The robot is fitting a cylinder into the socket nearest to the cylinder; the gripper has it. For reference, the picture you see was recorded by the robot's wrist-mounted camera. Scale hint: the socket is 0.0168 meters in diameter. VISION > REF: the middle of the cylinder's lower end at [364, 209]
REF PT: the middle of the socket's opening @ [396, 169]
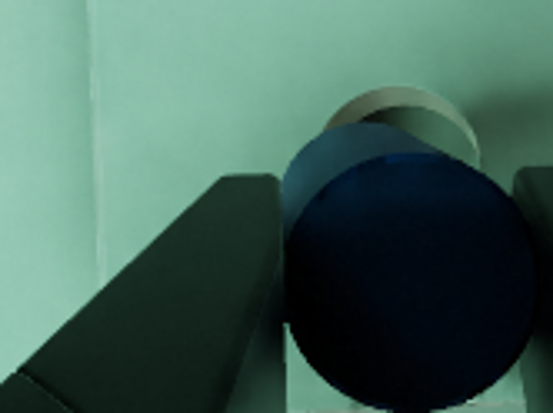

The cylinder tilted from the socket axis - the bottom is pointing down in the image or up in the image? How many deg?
9° up
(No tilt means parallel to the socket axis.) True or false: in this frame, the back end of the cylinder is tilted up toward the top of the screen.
False
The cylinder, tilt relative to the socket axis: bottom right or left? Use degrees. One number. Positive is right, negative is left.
-8
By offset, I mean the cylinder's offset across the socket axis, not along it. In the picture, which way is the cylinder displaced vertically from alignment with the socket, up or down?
Down
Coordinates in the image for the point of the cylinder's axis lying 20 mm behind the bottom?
[379, 233]
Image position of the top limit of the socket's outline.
[395, 86]
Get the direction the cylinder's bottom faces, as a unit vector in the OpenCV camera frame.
[0.00, -0.02, 1.00]
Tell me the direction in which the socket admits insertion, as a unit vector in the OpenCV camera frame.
[0.14, 0.15, 0.98]
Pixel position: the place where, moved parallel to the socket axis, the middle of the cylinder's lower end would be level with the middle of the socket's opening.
[376, 219]
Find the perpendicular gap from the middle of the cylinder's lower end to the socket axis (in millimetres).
5.4
